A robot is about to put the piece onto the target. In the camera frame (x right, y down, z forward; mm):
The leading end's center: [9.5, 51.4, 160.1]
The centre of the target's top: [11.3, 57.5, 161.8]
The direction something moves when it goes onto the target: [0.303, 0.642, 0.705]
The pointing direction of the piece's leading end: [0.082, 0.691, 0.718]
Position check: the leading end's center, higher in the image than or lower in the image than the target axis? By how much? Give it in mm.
3 mm higher
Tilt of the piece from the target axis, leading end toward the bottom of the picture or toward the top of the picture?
Down
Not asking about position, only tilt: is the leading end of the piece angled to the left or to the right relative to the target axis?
Left
